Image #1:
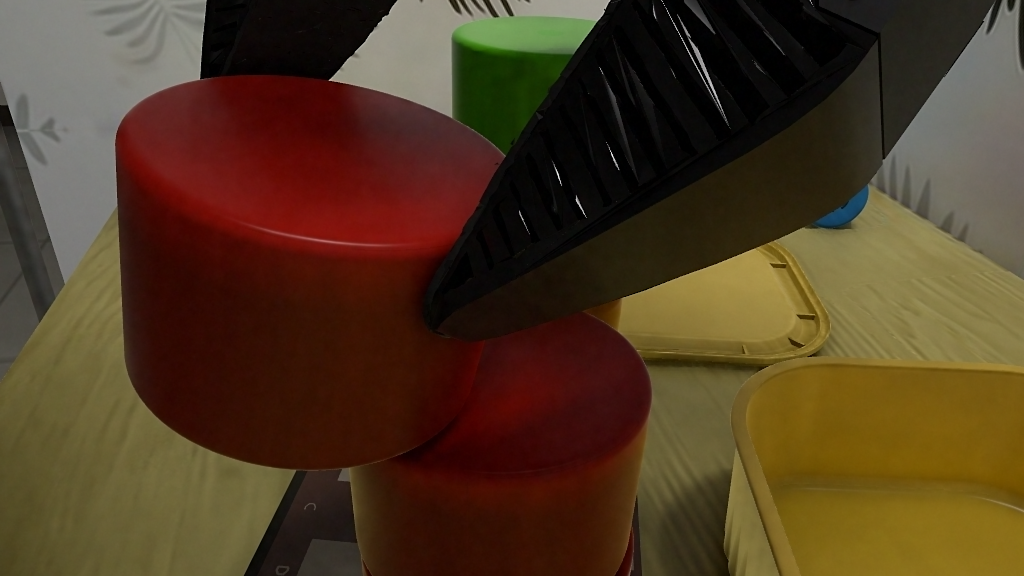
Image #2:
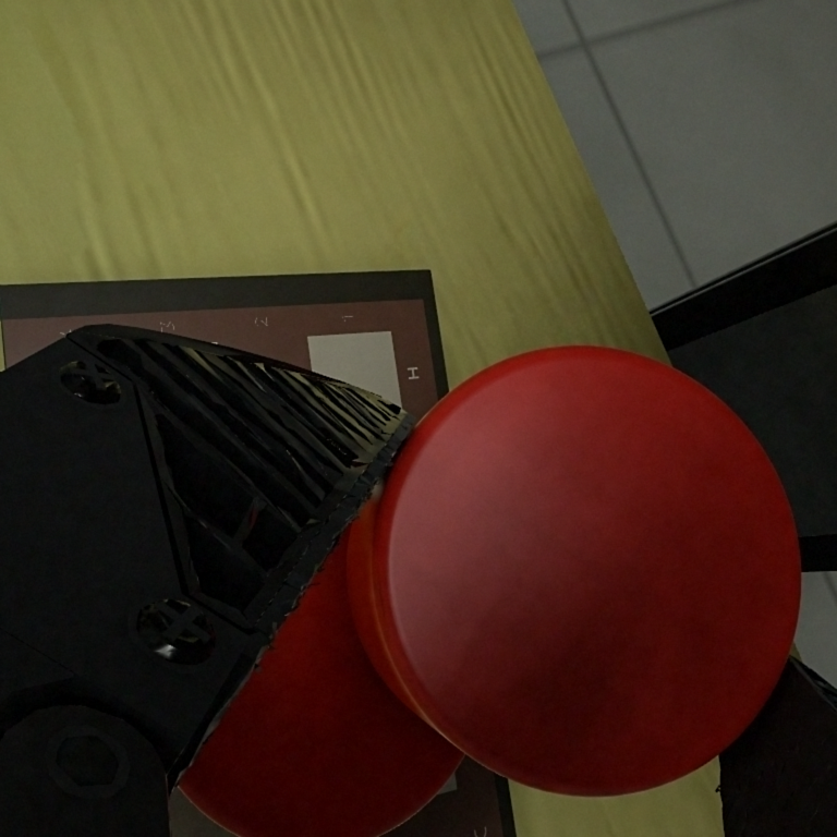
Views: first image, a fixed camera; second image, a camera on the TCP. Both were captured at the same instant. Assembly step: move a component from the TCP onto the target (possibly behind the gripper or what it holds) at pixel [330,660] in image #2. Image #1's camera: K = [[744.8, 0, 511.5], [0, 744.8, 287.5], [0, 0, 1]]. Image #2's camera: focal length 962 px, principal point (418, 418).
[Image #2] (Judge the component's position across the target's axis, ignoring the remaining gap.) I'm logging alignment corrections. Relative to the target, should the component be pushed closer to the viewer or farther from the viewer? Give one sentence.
It should be pushed closer to the viewer.
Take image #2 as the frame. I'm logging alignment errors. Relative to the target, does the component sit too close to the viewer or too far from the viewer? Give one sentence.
It sits too far from the viewer.
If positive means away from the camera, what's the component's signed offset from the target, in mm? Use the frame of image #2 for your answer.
+27.8 mm
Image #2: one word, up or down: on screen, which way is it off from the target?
up
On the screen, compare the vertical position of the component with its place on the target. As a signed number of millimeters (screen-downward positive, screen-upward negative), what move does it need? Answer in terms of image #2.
+14.6 mm
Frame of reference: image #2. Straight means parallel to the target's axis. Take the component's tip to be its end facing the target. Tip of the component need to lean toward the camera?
Yes
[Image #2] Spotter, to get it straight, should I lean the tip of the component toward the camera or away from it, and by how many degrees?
Toward the camera, 12.0°
